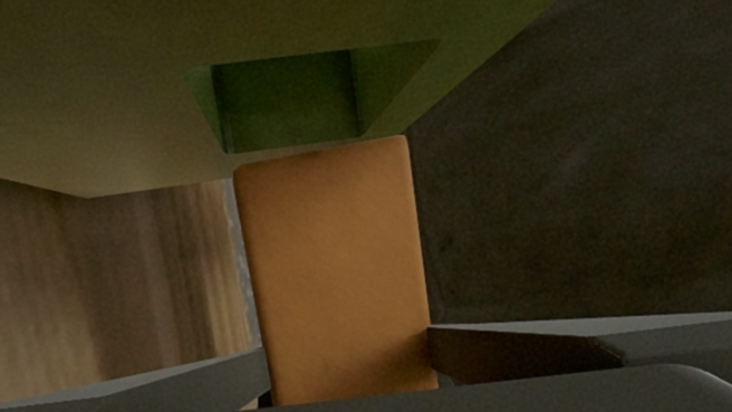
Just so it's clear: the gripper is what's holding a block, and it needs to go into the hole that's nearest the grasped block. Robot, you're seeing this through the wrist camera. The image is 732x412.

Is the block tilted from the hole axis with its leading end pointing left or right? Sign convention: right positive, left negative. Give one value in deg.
-1

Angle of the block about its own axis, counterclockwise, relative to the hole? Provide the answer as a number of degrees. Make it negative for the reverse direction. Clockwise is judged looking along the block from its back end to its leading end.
10

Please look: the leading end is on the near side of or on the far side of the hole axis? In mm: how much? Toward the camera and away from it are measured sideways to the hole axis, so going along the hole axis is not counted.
15.7 mm to the far side

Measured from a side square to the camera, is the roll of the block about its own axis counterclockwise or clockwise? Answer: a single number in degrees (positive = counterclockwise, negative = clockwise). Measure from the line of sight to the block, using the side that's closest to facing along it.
1

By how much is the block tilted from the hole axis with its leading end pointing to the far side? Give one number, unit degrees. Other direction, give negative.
-1

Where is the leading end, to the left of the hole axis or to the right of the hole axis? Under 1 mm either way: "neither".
Right

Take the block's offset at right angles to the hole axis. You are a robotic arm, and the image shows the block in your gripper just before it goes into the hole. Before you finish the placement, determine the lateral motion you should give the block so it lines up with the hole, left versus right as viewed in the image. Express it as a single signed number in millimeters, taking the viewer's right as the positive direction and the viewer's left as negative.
-3.0 mm

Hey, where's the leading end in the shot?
[320, 166]

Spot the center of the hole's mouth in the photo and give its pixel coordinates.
[301, 114]

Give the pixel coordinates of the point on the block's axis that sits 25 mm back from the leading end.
[333, 250]

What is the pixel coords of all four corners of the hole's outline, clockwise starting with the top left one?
[179, 68], [446, 37], [361, 136], [225, 155]

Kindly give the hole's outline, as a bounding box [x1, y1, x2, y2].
[179, 37, 446, 155]

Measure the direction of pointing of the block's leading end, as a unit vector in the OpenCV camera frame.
[-0.16, -0.98, -0.12]

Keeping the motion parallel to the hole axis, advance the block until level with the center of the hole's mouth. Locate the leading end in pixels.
[315, 130]
